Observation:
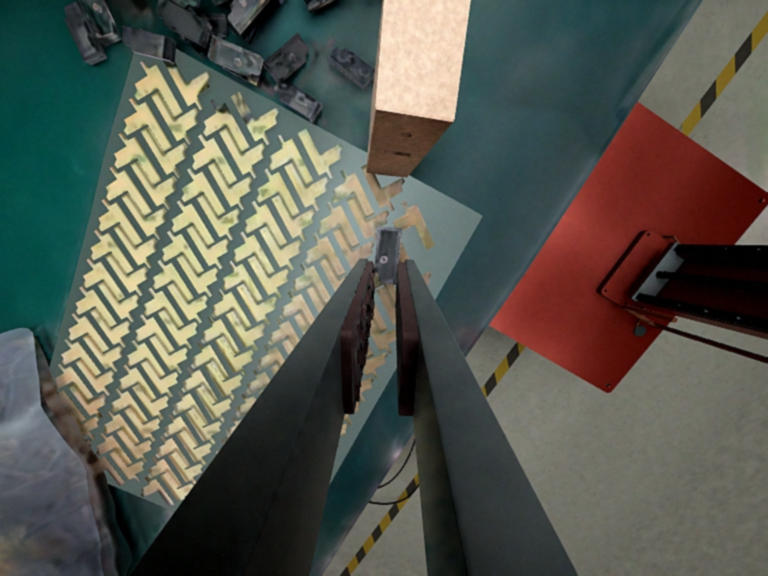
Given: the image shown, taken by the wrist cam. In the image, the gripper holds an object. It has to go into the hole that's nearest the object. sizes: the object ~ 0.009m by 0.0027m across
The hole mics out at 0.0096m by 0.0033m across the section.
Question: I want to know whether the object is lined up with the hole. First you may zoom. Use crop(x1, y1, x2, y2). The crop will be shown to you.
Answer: crop(300, 130, 540, 370)
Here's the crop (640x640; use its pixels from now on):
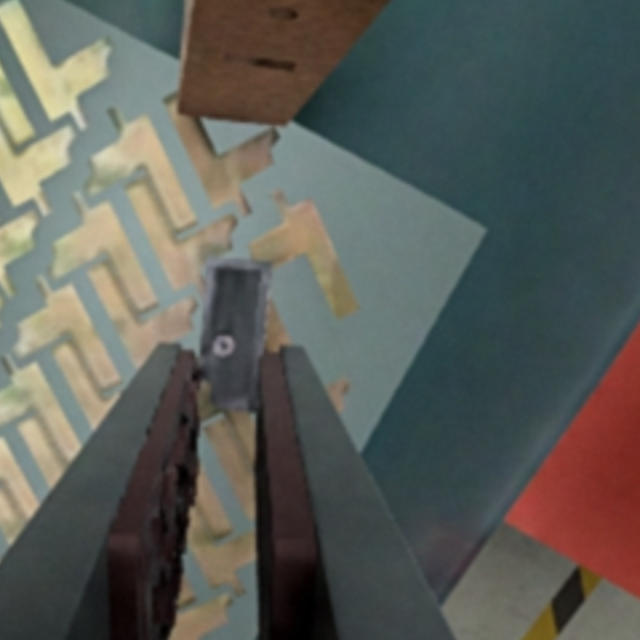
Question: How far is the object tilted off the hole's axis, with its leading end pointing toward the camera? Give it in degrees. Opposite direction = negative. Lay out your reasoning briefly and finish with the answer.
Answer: If it were straight, the object would be seen about 87° from end-on
It's seen about 86° from end-on
Its back end leans 87 - 86 = 1° toward the camera, so its leading end points away from the camera
So: -1
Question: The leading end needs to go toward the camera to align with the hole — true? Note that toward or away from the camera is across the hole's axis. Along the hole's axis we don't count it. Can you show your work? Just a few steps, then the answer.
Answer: Leading end at (239, 258), hole at (259, 62)
Gap along the axis ≈ 26.0 mm
Pushed straight in, it lands at (259, 54)
Its miss has a component of 8.3 px toward the camera
Scale that way ≈ 2.69 px/mm
Offset = 8.3 / 2.69 = 3.1 mm
So: No
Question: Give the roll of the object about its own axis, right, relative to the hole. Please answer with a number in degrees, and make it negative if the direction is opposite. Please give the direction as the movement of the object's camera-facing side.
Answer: -14
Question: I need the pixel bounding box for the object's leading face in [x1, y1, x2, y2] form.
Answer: [205, 255, 272, 262]
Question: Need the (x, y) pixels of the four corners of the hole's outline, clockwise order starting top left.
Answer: (225, 53), (297, 63), (291, 71), (222, 61)
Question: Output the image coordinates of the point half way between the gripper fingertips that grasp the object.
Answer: (229, 412)
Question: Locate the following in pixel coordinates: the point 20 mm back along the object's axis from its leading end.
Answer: (226, 402)
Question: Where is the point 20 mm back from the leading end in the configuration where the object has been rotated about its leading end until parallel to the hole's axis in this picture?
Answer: (225, 402)
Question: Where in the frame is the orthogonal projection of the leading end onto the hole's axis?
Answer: (239, 260)
